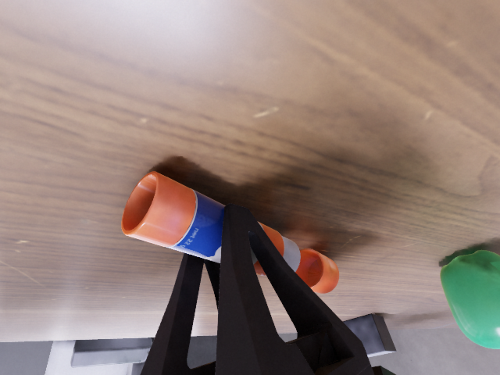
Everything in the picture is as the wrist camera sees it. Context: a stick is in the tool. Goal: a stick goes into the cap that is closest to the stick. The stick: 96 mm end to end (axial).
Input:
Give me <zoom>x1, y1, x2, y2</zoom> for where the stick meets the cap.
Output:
<zoom>120, 120, 360, 360</zoom>
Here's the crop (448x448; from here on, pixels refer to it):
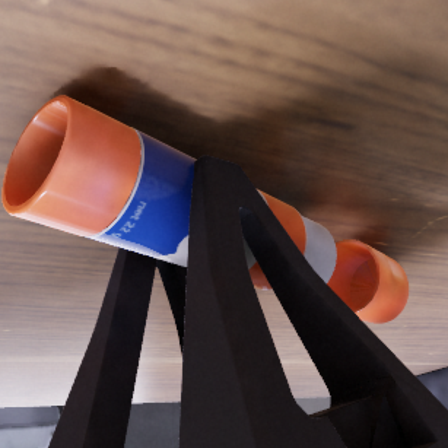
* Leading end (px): (305, 258)
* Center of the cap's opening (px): (346, 275)
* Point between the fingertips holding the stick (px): (182, 185)
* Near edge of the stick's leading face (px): (334, 270)
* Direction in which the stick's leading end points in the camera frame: [0.66, 0.40, 0.63]
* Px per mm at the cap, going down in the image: 2.8
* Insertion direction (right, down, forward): [0.65, 0.41, 0.64]
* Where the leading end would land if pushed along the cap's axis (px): (350, 276)
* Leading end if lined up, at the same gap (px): (301, 256)
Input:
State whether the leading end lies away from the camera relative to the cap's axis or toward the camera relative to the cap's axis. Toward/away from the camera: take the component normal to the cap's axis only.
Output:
Toward
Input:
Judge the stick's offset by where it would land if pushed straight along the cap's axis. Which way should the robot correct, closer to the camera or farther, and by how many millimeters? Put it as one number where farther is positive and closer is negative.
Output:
+2 mm
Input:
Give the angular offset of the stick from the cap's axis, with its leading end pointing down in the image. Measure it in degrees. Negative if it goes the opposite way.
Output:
-0.6
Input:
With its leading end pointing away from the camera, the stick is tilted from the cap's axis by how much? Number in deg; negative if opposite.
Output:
-0.7
